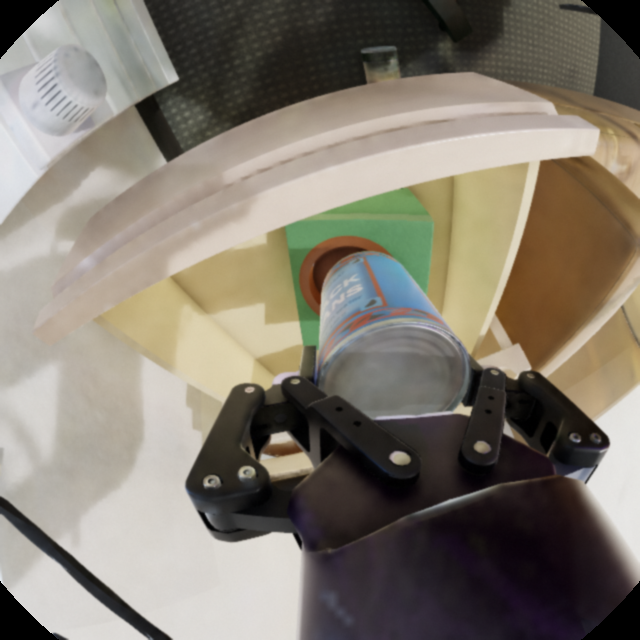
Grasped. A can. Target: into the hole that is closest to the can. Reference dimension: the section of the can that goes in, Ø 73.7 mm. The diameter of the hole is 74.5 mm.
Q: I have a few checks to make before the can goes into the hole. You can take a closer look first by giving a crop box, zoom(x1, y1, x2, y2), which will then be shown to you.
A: zoom(210, 160, 540, 490)
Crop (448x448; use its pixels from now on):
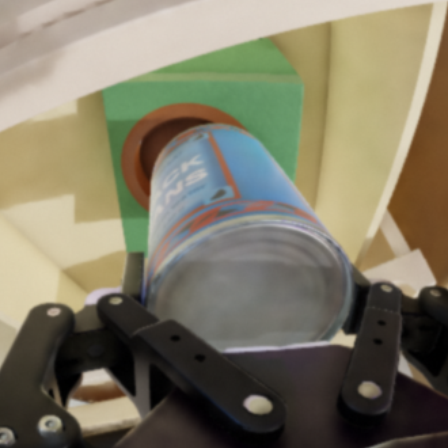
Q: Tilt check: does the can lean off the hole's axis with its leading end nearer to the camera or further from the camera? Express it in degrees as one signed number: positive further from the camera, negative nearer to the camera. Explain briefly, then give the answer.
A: Leading end at (213, 183)
50 mm back along its center line: (226, 225)
If it were straight, that would be at (207, 236)
The difference has a component of 13.2 px nearer to the camera
At about 1.65 px/mm, that's 13.2 / 1.65 = 8.0 mm
Its rear end leans asin(8.0 / 50) = 9° that way, so its leading end points further from the camera
Answer: +9
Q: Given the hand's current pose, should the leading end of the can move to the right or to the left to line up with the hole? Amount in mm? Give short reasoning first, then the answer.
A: Leading end at (213, 183), hole at (190, 170)
Gap along the axis ≈ 22.5 mm
Pushed straight in, it lands at (215, 165)
Its miss has a component of 24.5 px to the right
Scale that way ≈ 1.55 px/mm
Offset = 24.5 / 1.55 = 15.8 mm
Answer: left, 15.8 mm
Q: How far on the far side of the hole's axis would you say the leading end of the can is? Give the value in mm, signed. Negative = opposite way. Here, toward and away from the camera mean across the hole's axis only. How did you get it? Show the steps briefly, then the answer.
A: Leading end at (213, 183), hole at (190, 170)
Gap along the axis ≈ 22.5 mm
Pushed straight in, it lands at (215, 165)
Its miss has a component of 9.1 px nearer to the camera
Scale that way ≈ 1.35 px/mm
Offset = 9.1 / 1.35 = 6.7 mm
Answer: -6.7
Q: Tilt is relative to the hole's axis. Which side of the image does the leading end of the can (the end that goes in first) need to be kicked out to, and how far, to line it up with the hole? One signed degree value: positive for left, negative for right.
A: -9°
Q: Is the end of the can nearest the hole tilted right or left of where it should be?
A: left
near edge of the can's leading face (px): (223, 123)
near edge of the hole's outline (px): (198, 117)
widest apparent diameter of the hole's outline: 114 px
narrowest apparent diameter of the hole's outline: 99 px
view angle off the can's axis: 24°
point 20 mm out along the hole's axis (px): (186, 186)
